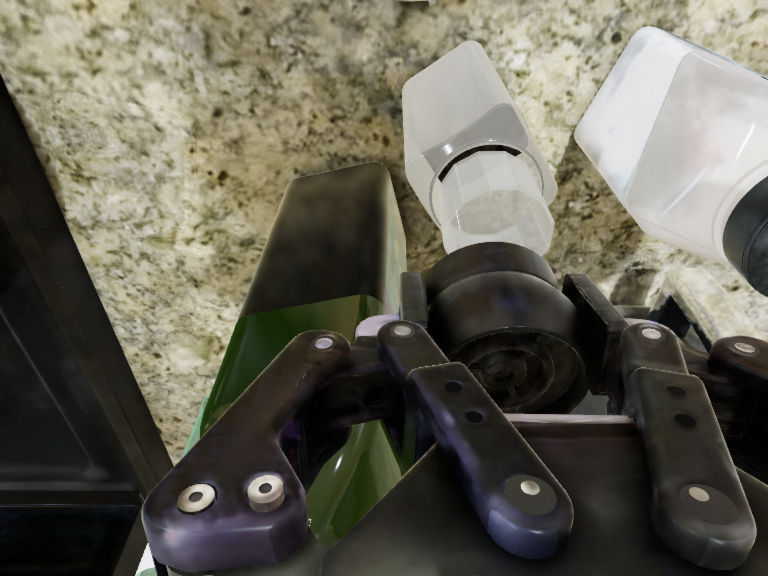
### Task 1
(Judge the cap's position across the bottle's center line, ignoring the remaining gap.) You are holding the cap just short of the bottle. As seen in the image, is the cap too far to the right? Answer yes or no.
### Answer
No
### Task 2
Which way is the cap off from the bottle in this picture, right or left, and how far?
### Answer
Left, 9.9 mm
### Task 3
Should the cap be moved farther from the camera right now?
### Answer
No
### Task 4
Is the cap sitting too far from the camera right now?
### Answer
Yes
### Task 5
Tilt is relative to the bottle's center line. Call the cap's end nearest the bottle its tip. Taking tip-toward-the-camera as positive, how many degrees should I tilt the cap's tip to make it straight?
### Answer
-2 degrees
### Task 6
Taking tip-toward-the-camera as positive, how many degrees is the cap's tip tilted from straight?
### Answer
2 degrees
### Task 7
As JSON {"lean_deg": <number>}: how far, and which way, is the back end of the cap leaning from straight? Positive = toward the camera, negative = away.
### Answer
{"lean_deg": -2}
